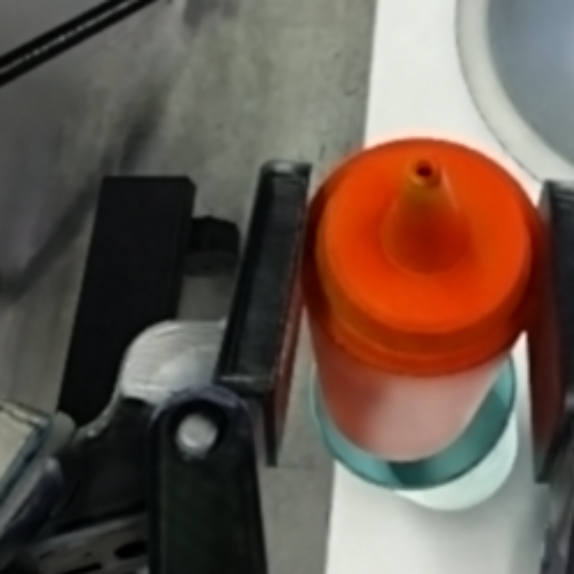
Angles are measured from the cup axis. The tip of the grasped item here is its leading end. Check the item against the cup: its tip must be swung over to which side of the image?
Right
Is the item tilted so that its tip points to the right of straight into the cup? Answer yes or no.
no
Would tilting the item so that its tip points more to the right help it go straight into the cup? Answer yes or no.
yes
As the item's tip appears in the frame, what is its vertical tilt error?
Tip tilted up
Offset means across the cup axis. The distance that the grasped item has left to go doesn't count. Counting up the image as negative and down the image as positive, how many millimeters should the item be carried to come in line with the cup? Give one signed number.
-2.3 mm
